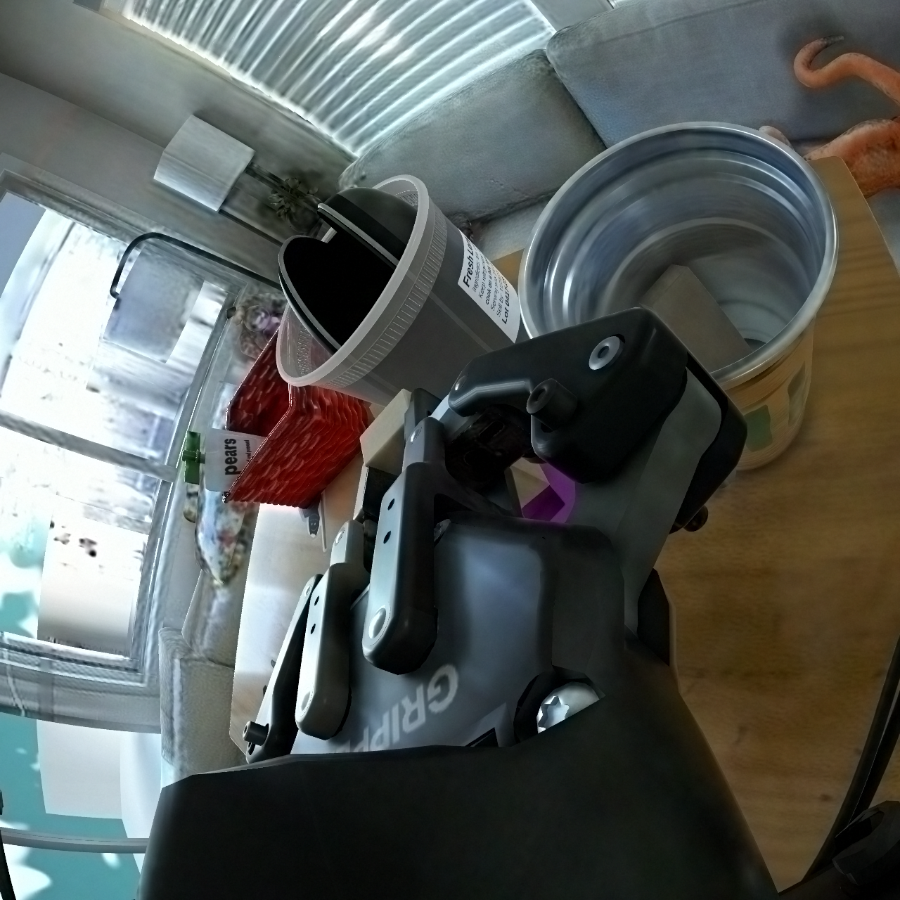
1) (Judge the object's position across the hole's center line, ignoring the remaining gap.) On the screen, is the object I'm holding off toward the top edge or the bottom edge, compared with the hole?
top
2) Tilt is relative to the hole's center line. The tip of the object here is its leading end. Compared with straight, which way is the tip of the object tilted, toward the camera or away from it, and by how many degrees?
Toward the camera, 4°
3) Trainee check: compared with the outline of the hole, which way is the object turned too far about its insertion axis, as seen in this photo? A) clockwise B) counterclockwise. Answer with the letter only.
A
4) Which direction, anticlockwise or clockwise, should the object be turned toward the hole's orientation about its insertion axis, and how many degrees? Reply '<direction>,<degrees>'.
anticlockwise,10
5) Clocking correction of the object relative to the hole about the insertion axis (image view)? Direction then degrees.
CCW 10 deg
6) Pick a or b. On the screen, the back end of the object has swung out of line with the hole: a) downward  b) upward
b
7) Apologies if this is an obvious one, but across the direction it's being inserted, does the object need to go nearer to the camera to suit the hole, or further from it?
further
